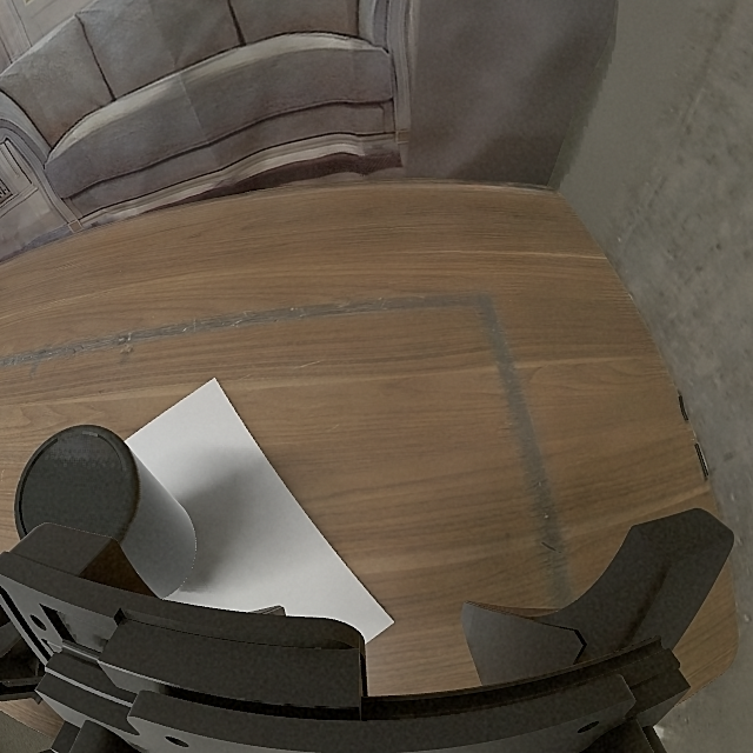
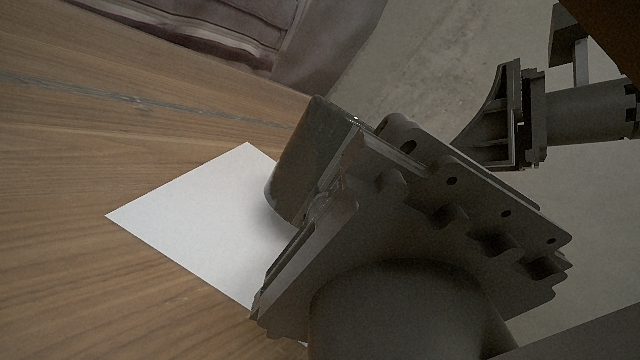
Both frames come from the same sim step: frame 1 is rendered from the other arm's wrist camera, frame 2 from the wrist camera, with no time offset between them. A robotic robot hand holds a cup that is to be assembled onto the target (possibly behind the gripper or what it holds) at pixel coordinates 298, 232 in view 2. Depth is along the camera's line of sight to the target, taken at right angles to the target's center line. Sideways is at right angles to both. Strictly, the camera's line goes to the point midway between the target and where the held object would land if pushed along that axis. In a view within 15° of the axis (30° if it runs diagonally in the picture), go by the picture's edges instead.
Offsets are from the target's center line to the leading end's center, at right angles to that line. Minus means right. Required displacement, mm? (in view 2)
-13.5 mm

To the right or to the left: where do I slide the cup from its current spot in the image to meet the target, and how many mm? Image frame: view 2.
To the right, 13.5 mm

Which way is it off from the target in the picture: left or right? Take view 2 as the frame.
Left

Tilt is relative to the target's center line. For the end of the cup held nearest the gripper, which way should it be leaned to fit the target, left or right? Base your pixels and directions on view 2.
right

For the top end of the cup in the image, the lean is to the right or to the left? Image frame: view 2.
left

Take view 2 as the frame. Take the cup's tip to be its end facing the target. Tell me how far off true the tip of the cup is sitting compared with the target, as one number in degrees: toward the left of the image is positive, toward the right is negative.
-5°

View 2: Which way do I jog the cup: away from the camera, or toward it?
away

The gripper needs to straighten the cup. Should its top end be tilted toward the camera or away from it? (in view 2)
toward

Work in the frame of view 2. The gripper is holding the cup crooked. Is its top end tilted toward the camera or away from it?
away
